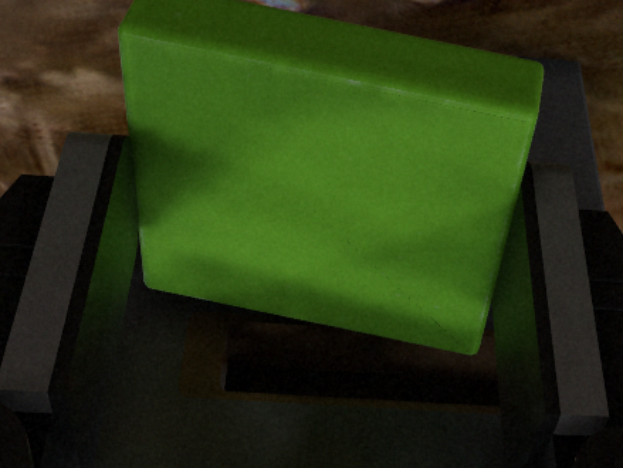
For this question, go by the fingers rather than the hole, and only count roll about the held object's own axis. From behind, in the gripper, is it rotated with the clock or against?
with
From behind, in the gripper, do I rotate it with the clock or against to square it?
against
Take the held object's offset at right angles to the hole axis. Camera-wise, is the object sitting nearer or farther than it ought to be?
farther
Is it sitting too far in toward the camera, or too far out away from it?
Too far out away from it
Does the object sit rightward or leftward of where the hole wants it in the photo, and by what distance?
Leftward, 13.1 mm
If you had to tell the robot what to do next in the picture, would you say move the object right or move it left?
I'd say move it right.
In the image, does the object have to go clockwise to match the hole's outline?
No.
